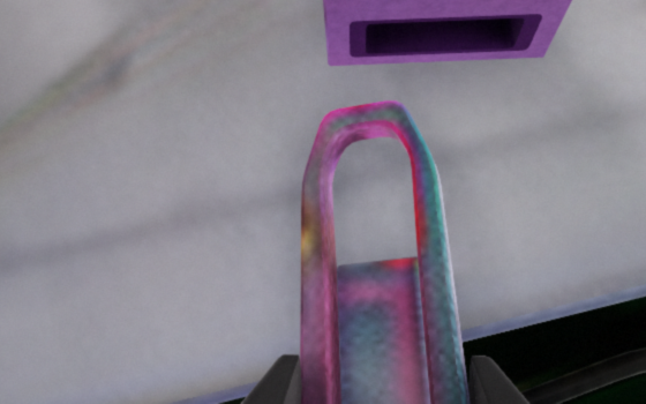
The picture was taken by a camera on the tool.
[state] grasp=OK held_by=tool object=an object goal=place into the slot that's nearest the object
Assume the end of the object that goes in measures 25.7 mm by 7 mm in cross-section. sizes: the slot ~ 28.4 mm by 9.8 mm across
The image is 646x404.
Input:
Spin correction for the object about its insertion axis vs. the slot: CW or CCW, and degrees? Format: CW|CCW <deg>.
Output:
CW 14.7
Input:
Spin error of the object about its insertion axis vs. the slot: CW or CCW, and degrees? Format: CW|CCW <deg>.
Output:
CCW 14.7
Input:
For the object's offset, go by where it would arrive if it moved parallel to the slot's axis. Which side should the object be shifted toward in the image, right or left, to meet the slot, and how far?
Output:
Right, 16 mm
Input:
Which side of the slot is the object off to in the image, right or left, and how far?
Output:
Left, 16 mm
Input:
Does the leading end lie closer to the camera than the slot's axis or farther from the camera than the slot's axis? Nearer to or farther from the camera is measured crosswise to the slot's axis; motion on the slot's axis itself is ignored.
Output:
farther
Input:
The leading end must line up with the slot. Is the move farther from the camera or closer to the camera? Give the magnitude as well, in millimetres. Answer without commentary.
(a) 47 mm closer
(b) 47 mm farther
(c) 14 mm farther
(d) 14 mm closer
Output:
d
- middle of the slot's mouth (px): [442, 36]
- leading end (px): [366, 110]
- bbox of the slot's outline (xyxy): [365, 17, 525, 54]
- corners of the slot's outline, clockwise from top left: [366, 24], [525, 17], [513, 48], [365, 54]
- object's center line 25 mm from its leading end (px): [373, 231]
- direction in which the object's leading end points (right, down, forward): [-0.05, -0.90, 0.43]
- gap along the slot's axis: 7 mm
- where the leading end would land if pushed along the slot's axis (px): [364, 82]
